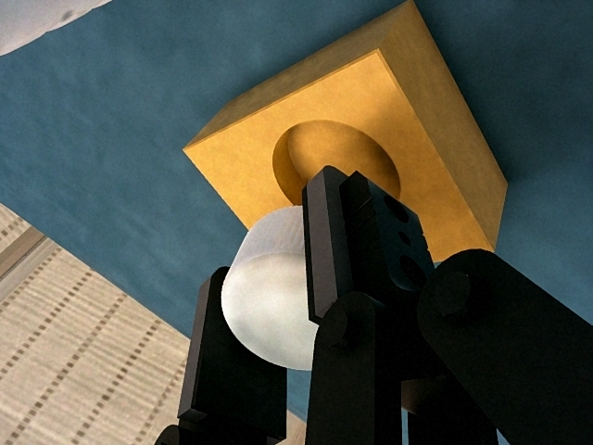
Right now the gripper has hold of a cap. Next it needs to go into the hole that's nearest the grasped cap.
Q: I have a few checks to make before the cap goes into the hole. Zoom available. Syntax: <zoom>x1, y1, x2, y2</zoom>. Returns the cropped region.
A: <zoom>160, 40, 510, 390</zoom>
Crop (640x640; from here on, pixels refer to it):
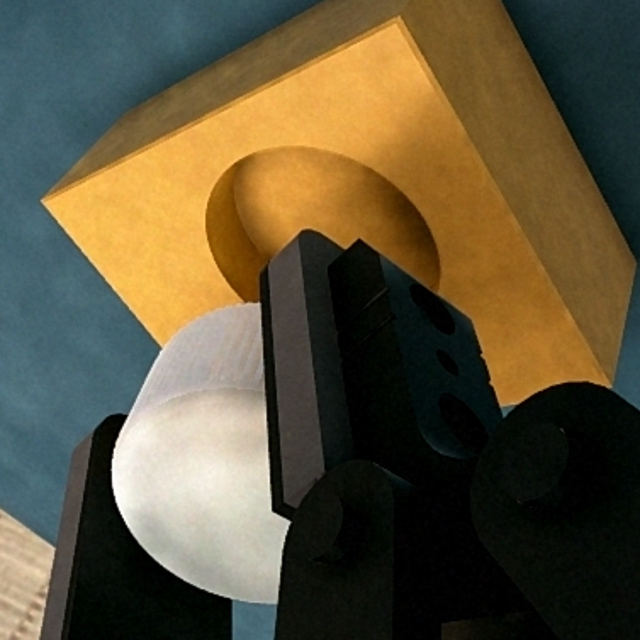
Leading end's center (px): [273, 413]
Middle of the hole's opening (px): [317, 254]
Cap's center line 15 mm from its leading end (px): [251, 489]
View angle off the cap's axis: 37°
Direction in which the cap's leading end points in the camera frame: [0.19, -0.50, 0.84]
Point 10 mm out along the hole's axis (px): [293, 296]
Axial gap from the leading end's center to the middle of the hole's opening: 30 mm
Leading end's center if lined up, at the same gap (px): [237, 394]
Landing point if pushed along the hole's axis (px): [349, 270]
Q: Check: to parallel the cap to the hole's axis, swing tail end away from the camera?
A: Yes
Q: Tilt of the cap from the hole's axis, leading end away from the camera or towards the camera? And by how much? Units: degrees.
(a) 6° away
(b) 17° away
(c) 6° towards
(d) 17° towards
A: b
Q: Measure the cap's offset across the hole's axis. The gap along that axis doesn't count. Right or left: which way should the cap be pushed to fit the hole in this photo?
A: It should be pushed to the left.
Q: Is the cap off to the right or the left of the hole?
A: It's off to the right.
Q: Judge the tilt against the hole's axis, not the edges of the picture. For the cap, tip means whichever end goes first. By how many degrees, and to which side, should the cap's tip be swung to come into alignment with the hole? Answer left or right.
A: 6 degrees, right
